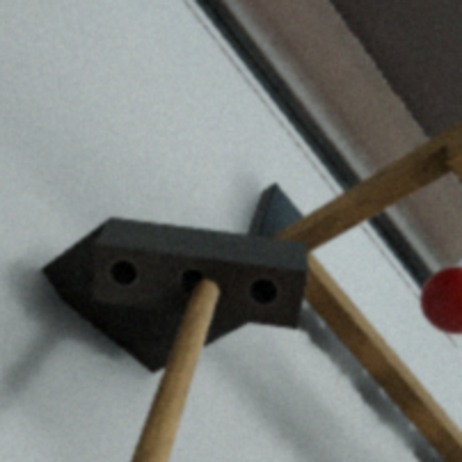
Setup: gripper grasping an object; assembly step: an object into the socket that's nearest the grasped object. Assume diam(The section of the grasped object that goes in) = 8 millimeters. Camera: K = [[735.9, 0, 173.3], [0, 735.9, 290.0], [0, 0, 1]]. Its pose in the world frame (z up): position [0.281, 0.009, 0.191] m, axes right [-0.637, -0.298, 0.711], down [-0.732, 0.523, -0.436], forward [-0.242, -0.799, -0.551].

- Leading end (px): x=206, y=289
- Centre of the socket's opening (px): x=192, y=282
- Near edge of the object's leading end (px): x=209, y=278
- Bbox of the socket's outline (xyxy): [179, 269, 206, 294]
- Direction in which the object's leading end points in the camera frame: [0.19, -0.46, 0.87]
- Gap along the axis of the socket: 3.6 mm
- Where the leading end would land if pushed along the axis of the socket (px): x=207, y=284

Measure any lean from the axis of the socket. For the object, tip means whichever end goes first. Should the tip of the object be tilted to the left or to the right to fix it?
The tip should be tilted to the left.

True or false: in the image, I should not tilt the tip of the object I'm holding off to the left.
False

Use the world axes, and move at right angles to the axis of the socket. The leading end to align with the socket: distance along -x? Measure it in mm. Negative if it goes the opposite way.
-3.7

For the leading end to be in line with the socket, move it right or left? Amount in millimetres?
5.0 mm left

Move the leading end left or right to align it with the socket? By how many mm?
5.0 mm left

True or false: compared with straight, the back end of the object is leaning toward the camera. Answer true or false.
false

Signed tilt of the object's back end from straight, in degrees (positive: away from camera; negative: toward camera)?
+3.4°

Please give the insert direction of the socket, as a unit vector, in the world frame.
[0.00, -0.98, -0.22]

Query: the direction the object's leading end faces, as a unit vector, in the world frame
[0.00, -0.99, -0.15]
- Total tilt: 4.2°
